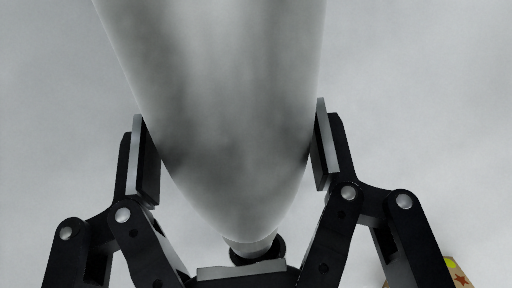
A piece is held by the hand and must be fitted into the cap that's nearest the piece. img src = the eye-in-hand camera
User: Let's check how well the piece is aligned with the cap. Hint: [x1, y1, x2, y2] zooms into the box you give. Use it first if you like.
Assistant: [110, 8, 390, 288]
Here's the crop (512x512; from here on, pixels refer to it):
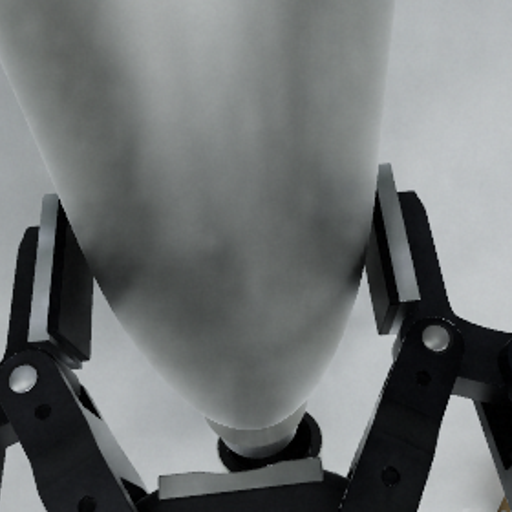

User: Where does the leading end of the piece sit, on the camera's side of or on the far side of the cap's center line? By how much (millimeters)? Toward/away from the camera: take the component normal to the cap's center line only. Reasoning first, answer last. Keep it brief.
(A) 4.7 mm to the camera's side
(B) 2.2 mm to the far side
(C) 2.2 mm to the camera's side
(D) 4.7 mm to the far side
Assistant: Leading end at [257, 418], cap at [269, 437]
Gap along the axis ≈ 8.9 mm
Pushed straight in, it lands at [259, 434]
Its miss has a component of 4.2 px away from the camera
Scale that way ≈ 1.9 px/mm
Offset = 4.2 / 1.9 = 2.2 mm
Answer: B

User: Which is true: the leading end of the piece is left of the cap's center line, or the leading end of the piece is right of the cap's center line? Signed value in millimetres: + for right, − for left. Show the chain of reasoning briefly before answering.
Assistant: Leading end at [257, 418], cap at [269, 437]
Gap along the axis ≈ 8.9 mm
Pushed straight in, it lands at [259, 434]
Its miss has a component of 9.3 px left
Scale that way ≈ 2.5 px/mm
Offset = 9.3 / 2.5 = 3.7 mm
Answer: -3.7

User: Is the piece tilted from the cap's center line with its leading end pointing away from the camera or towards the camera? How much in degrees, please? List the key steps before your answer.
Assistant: If it were straight, the piece would be seen about 45° from end-on
It's seen about 25° from end-on
Its tail end leans 45 - 25 = 20° towards the camera, so its leading end points away from the camera
Answer: away, 20°
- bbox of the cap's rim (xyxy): [227, 406, 311, 471]
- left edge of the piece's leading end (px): [217, 423]
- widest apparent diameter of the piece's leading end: 81 px
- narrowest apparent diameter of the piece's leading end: 76 px
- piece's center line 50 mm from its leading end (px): [247, 352]
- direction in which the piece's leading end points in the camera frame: [0.05, 0.65, 0.76]
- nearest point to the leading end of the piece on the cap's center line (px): [267, 421]
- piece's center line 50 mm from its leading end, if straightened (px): [244, 315]
